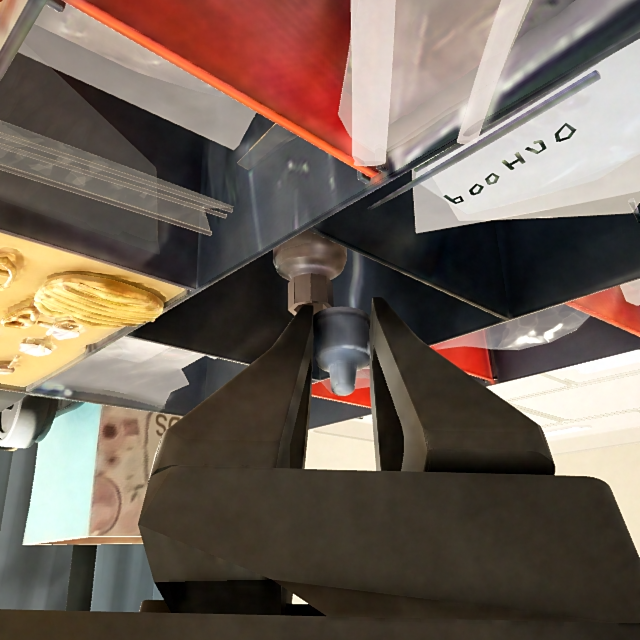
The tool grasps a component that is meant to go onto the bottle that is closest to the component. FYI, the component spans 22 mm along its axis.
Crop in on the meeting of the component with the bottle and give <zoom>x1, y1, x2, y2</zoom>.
<zoom>260, 280, 440, 460</zoom>
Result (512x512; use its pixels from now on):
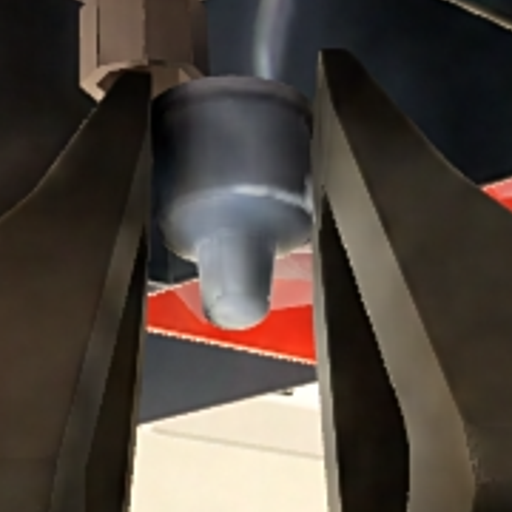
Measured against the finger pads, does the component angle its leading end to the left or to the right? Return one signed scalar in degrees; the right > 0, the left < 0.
-2
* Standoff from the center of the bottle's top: 3 mm
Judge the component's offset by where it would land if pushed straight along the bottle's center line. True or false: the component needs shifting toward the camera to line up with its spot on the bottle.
True
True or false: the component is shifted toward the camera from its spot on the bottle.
False
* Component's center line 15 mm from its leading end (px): (233, 252)
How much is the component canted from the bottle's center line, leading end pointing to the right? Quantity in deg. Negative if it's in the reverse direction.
1
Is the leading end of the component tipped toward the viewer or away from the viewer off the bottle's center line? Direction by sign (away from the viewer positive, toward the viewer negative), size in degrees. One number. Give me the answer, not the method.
8
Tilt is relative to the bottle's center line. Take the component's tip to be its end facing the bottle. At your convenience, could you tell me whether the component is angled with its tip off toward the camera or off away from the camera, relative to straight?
Away
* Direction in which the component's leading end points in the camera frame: [-0.01, -0.86, 0.50]
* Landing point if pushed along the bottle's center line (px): (227, 86)
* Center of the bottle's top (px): (145, 84)
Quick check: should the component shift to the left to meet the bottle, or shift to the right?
It should shift to the left.
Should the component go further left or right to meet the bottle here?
left
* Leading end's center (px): (229, 116)
